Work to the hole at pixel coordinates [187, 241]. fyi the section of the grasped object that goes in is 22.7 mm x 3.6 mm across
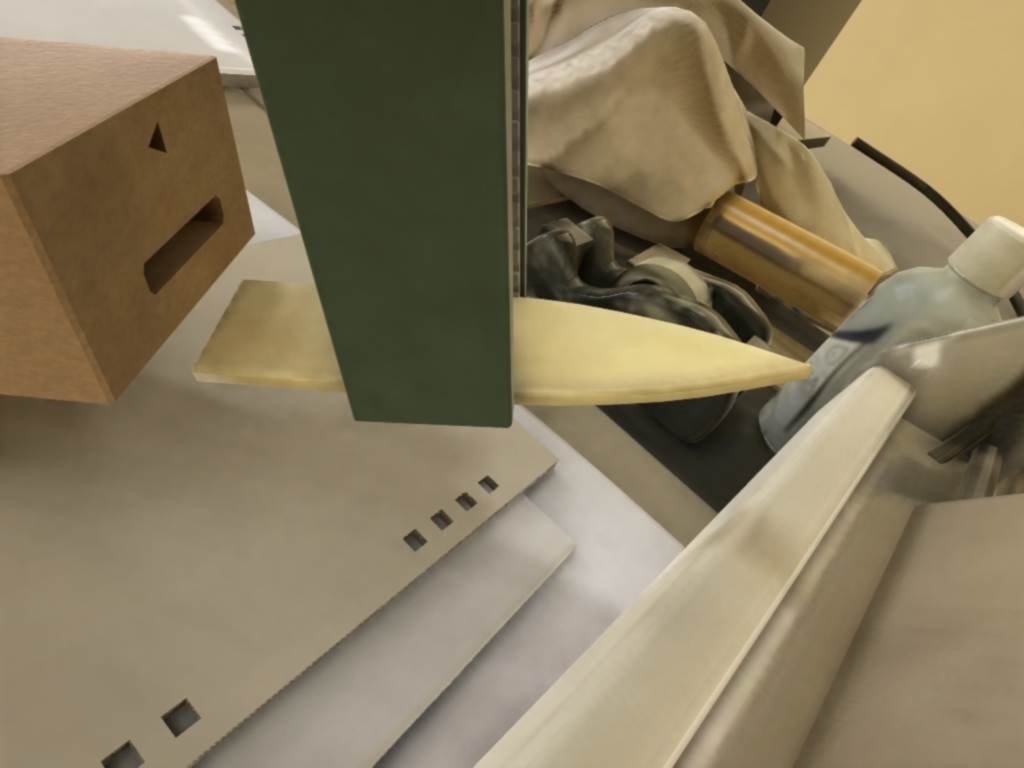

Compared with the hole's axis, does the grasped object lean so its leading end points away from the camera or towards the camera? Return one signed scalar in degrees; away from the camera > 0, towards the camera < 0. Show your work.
If it were straight, the grasped object would be seen about 64° from end-on
It's seen about 63° from end-on
Its rear end leans 64 - 63 = 1° towards the camera, so its leading end points away from the camera
Answer: +1
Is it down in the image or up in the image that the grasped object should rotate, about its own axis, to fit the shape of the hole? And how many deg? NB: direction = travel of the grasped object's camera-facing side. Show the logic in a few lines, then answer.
Across its leading end, its midline runs from (192,376) to (242,283)
Matched to the hole, that would run from (188,368) to (245,291)
So it's rolled about 9° down in the image
Answer: 9° up
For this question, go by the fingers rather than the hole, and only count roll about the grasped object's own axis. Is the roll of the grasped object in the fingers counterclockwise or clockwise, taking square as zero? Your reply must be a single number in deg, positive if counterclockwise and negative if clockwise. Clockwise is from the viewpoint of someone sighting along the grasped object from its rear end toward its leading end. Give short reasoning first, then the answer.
Across its leading end, its midline runs from (192,376) to (242,283)
Square in the fingers, that would run from (188,368) to (245,291)
So it's rolled about 9° counterclockwise
Answer: +9
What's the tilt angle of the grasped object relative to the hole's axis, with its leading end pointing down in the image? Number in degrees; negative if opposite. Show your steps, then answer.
Leading end at (219,327)
50 mm back along its center line: (513,348)
If it were straight, that would be at (512,354)
The difference has a component of 7.0 px up in the image
At about 5.96 px/mm, that's 7.0 / 5.96 = 1.2 mm
Its rear end leans asin(1.2 / 50) = 1° that way, so its leading end points down in the image
Answer: +1
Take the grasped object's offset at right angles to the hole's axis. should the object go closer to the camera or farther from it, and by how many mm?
closer to the camera, 9.8 mm
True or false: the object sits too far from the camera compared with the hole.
True
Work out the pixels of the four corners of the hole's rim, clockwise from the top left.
(140,266), (218,192), (225,221), (152,298)
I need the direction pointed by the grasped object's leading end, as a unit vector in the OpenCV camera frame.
[-1.00, -0.07, 0.03]
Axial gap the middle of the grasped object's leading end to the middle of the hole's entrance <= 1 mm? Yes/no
Yes
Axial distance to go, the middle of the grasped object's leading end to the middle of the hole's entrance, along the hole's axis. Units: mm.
0.5 mm
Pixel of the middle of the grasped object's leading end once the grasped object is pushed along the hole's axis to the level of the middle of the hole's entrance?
(216,326)
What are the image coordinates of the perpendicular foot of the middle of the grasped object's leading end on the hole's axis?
(191,241)
